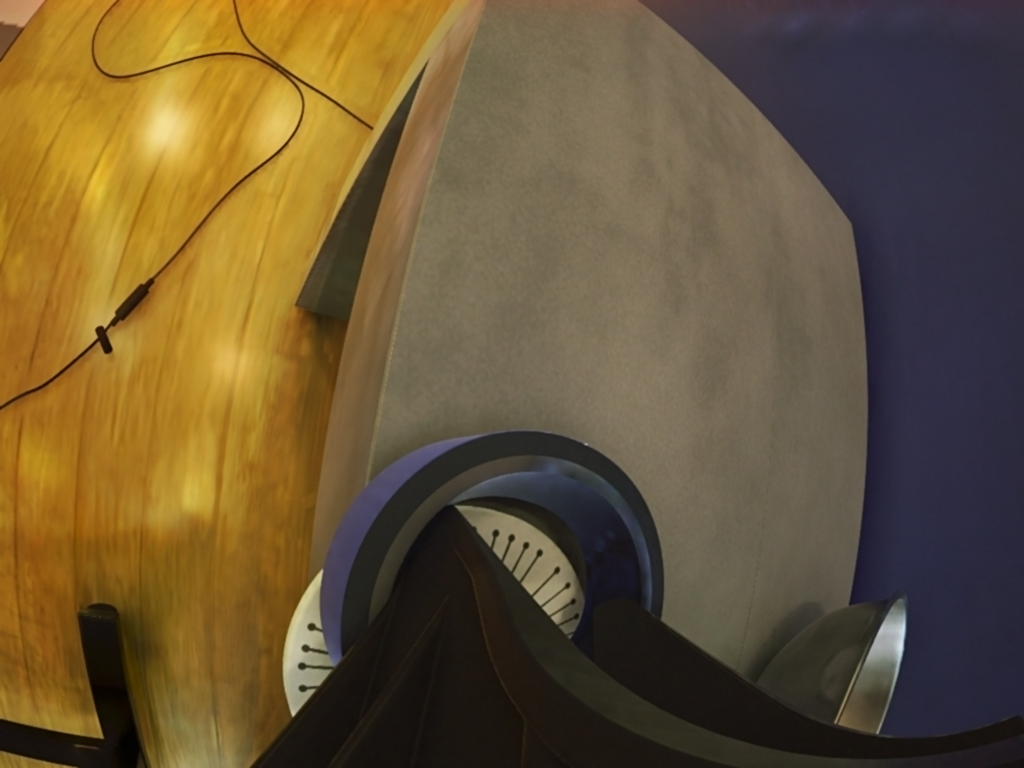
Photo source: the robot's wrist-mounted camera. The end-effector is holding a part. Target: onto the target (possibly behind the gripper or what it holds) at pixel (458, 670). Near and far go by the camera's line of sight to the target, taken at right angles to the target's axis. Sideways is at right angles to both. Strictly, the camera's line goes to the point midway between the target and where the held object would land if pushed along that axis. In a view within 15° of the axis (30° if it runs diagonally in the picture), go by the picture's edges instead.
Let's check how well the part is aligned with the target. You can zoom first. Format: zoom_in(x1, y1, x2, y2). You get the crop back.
zoom_in(250, 138, 880, 768)
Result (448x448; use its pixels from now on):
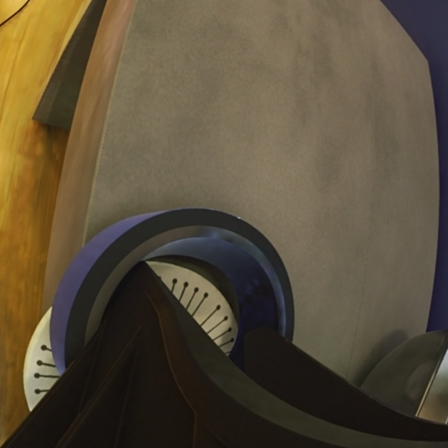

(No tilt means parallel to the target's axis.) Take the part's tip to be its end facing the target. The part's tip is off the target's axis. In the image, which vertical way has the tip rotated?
Down

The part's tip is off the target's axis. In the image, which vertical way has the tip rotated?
Down

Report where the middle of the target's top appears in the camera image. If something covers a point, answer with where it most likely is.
(147, 378)

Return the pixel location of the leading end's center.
(168, 328)

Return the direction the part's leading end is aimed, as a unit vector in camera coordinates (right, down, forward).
[-0.54, 0.16, 0.83]
